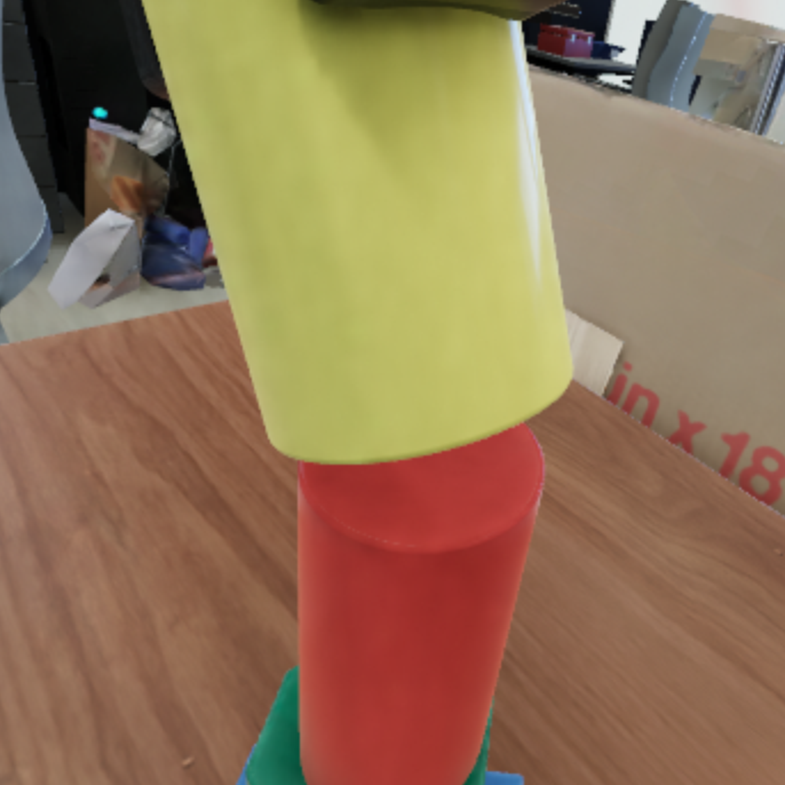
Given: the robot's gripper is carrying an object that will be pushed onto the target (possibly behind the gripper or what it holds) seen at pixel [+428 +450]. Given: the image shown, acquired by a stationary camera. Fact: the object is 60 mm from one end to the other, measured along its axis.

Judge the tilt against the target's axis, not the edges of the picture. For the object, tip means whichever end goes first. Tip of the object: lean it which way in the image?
Left

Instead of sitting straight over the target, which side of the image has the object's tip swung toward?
Right

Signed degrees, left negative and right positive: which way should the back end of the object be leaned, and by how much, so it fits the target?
+17°

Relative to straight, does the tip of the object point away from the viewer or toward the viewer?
toward

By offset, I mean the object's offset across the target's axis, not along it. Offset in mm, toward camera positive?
8.2 mm
